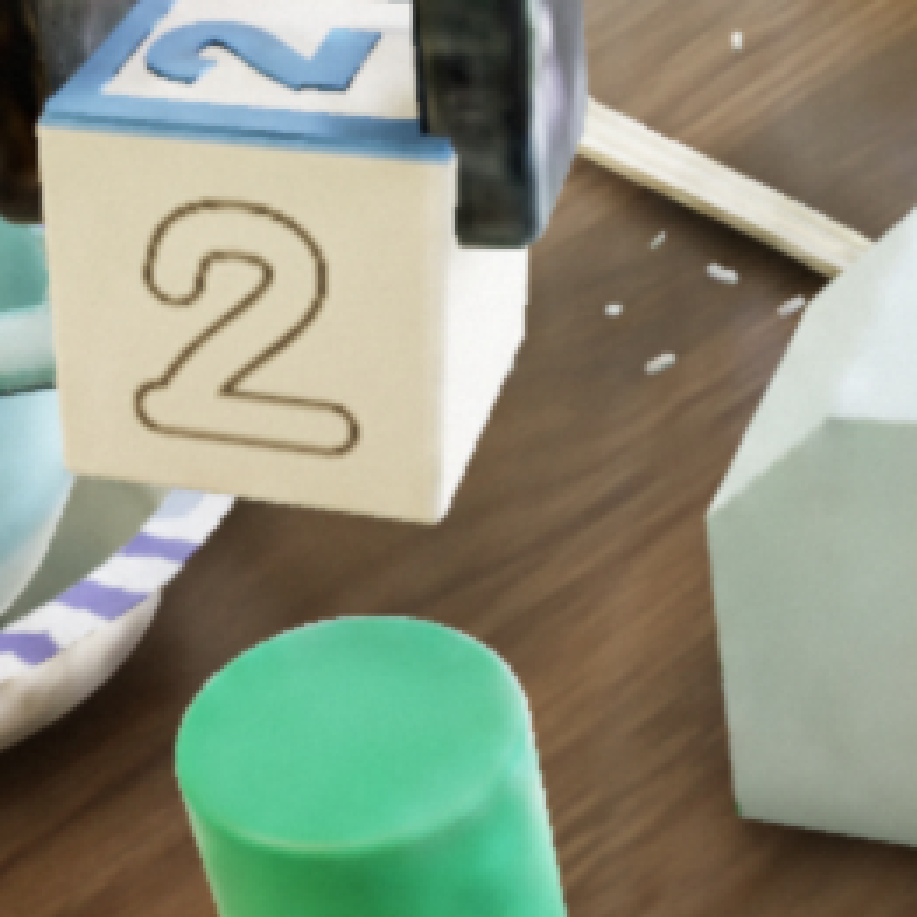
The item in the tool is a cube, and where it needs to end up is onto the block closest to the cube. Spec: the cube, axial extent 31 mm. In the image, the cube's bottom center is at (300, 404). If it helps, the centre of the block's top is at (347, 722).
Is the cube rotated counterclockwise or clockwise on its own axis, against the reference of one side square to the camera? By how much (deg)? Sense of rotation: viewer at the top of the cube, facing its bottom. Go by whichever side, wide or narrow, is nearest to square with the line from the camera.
clockwise, 16°
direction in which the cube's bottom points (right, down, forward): [0.07, 0.82, 0.57]
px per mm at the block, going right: 12.4
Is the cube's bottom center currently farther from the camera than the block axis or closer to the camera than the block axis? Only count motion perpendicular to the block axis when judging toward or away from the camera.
farther
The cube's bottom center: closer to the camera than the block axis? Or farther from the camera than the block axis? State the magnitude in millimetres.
farther, 17.2 mm
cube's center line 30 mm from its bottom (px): (295, 58)
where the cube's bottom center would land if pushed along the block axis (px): (342, 589)
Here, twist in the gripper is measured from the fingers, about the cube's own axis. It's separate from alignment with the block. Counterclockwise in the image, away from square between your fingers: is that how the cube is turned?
Yes
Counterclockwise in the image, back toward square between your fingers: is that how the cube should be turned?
No
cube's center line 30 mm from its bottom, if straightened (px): (227, 77)
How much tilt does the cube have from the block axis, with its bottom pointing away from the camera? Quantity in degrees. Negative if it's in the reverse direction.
-3
